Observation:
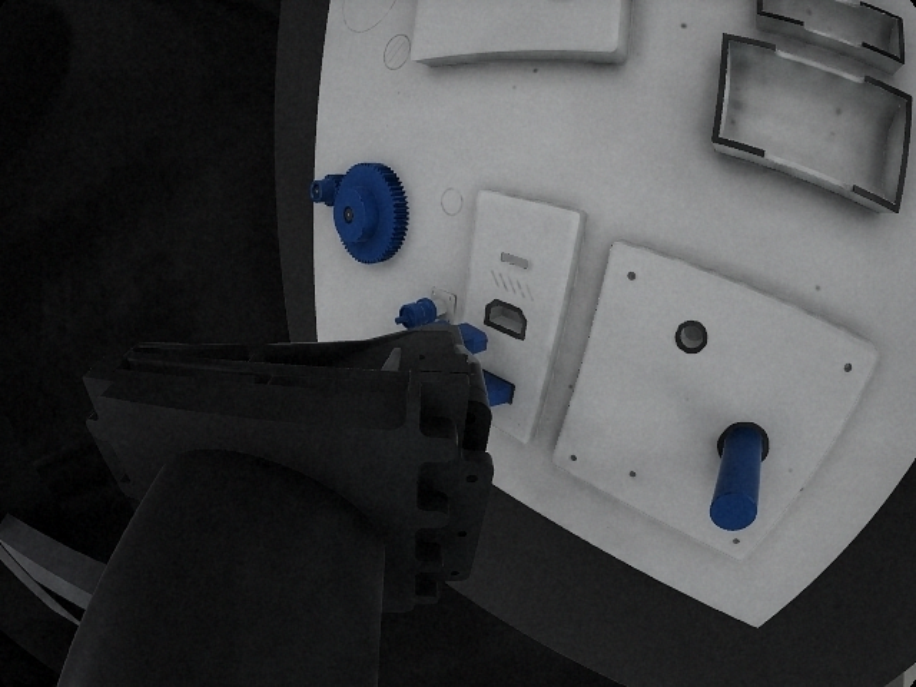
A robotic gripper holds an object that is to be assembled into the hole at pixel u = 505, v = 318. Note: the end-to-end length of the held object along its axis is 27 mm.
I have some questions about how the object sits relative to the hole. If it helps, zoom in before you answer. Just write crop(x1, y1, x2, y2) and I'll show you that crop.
crop(420, 260, 570, 410)
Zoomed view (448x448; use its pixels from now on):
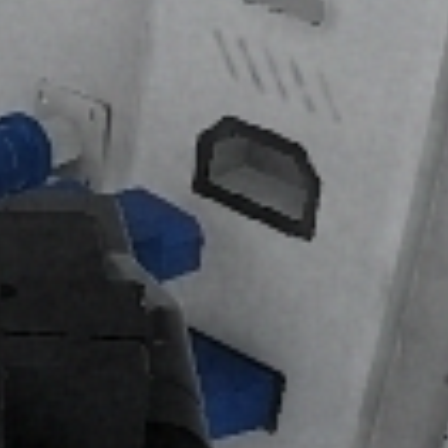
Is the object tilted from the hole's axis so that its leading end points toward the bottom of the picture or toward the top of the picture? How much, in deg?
6 degrees down
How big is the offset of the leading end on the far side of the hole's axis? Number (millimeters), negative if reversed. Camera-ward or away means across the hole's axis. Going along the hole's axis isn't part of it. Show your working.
Leading end at (165, 224), hole at (256, 174)
Gap along the axis ≈ 12.9 mm
Pushed straight in, it lands at (214, 202)
Its miss has a component of 49.7 px further from the camera
Scale that way ≈ 4.99 px/mm
Offset = 49.7 / 4.99 = 10.0 mm
Answer: 10.0
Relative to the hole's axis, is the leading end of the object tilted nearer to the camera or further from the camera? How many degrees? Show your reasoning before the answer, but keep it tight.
If it were straight, the object would be seen about 42° from end-on
It's seen about 50° from end-on
Its rear end leans 50 - 42 = 8° further from the camera, so its leading end points nearer to the camera
Answer: 8 degrees nearer
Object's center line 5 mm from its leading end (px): (140, 232)
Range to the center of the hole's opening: 18.0 cm
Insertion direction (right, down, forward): [0.64, -0.29, 0.71]
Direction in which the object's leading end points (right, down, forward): [0.76, -0.24, 0.60]
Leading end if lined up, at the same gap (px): (207, 196)
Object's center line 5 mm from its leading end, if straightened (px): (144, 234)
